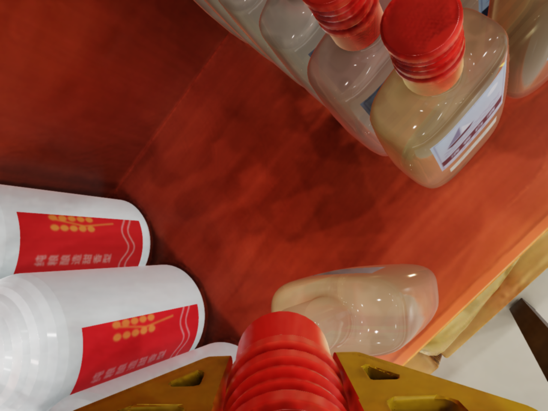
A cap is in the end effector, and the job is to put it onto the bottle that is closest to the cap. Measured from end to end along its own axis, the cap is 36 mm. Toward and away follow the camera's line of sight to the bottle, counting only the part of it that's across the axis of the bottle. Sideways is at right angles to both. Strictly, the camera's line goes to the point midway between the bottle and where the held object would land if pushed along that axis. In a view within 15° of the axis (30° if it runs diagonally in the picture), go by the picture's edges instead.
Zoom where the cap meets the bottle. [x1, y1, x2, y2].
[170, 141, 440, 411]
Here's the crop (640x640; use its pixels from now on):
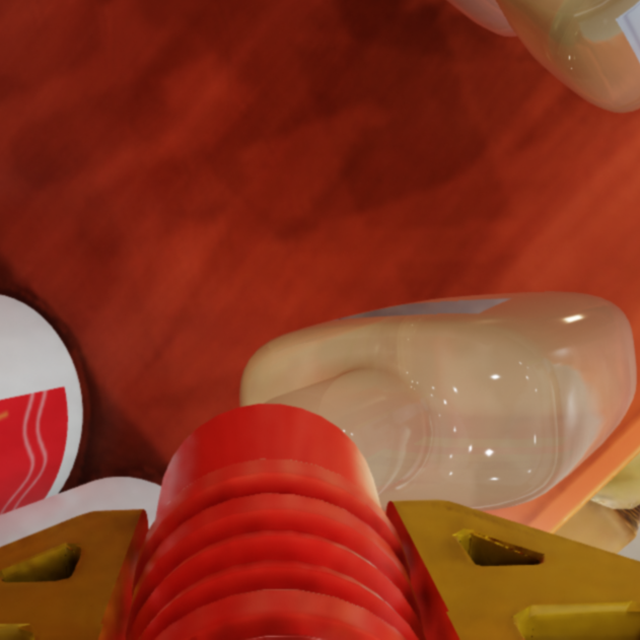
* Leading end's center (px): (267, 504)
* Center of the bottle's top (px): (299, 462)
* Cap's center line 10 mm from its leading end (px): (270, 560)
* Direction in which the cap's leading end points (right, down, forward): [0.00, -0.14, 0.99]
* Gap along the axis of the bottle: 38 mm
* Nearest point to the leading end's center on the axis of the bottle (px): (157, 534)
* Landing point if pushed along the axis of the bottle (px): (386, 438)

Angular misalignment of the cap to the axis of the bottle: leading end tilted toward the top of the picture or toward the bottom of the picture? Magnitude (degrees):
Up, 24 degrees

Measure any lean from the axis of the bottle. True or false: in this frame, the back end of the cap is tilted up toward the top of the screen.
False

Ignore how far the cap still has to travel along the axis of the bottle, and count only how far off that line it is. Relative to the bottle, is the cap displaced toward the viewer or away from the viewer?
Toward the viewer

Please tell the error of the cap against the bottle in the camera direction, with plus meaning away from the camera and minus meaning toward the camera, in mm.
-13 mm

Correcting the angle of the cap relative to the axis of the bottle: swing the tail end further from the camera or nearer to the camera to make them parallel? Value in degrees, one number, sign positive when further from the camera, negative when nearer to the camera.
16

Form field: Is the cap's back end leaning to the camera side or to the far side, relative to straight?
The back end leans 16° to the camera side.
